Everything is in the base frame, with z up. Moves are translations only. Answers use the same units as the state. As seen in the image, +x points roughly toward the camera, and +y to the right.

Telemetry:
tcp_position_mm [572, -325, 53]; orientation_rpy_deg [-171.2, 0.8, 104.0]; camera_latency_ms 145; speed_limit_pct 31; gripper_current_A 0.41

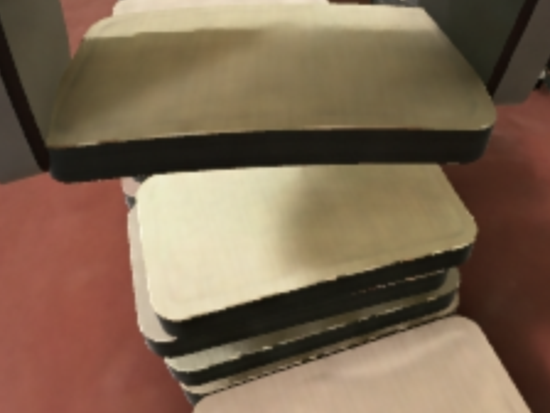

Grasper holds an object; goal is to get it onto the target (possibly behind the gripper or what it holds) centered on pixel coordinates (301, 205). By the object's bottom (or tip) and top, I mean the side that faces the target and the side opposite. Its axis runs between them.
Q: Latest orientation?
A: [-171.2, 0.8, 104.0]
